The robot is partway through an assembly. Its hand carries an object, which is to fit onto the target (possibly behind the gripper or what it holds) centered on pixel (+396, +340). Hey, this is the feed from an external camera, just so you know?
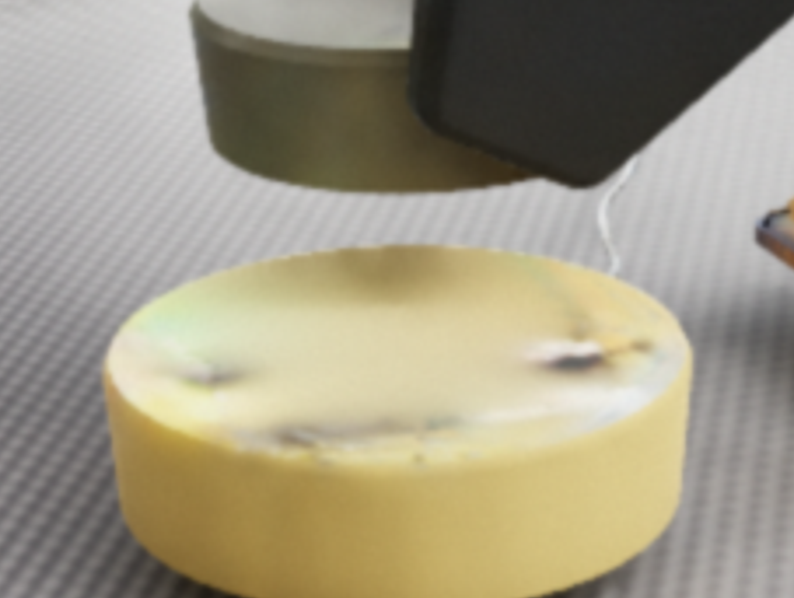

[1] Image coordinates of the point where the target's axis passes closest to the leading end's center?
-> [393, 218]
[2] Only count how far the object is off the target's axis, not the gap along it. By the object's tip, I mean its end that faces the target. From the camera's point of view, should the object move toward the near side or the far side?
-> Toward the near side.
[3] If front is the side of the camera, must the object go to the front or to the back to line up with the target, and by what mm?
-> To the front, 20.7 mm.
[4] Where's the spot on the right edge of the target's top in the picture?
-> [691, 333]
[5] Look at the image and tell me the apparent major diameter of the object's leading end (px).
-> 428
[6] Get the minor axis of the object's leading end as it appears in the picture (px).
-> 132
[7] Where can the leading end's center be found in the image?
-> [421, 122]
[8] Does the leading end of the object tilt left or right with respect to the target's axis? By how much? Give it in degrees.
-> 1° right
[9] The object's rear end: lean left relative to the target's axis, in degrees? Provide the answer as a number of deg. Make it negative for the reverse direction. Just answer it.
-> +1
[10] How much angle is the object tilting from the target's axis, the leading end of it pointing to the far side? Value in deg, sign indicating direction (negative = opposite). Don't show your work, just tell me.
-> +1
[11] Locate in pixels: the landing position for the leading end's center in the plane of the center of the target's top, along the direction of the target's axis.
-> [423, 234]
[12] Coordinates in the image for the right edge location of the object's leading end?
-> [635, 113]
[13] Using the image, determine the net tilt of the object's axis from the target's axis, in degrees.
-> 1
